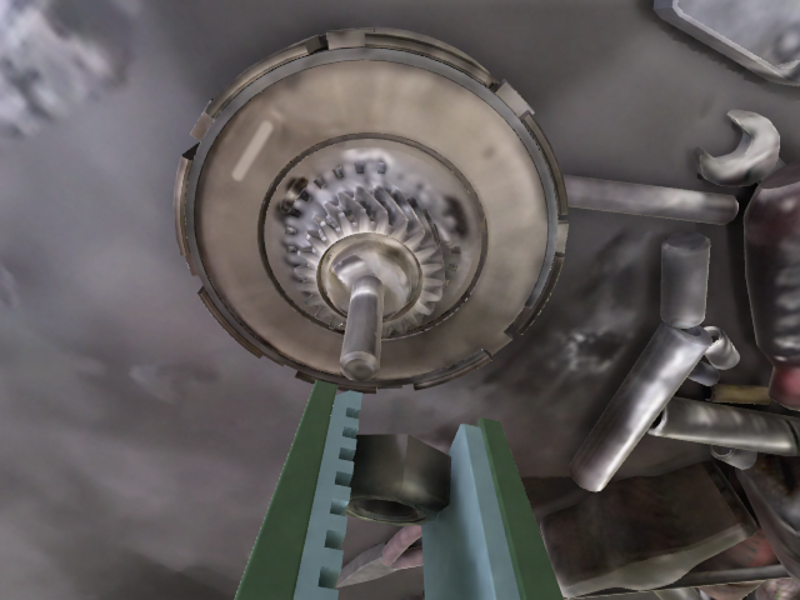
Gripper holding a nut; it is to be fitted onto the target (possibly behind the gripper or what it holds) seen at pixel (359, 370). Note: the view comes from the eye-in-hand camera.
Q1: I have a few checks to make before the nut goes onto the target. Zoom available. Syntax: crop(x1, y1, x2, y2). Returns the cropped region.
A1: crop(220, 210, 570, 560)
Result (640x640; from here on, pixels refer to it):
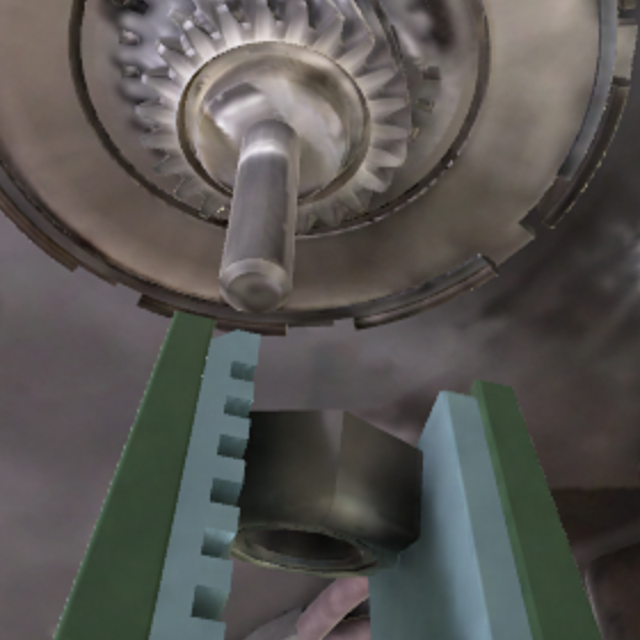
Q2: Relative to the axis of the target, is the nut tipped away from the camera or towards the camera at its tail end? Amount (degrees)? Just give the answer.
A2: away, 17°
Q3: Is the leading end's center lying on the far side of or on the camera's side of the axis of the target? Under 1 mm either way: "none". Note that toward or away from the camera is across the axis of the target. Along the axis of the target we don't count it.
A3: camera's side
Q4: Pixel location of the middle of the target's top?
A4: (254, 293)
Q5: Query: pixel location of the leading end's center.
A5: (316, 450)
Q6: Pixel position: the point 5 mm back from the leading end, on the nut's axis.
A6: (308, 508)
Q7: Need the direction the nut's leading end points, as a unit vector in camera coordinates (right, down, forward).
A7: [0.12, -0.76, 0.64]
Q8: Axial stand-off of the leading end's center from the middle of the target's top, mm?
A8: 29.2 mm
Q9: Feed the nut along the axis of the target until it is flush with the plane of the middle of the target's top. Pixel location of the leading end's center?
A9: (320, 243)
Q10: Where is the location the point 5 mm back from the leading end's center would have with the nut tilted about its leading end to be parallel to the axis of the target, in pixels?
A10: (315, 500)
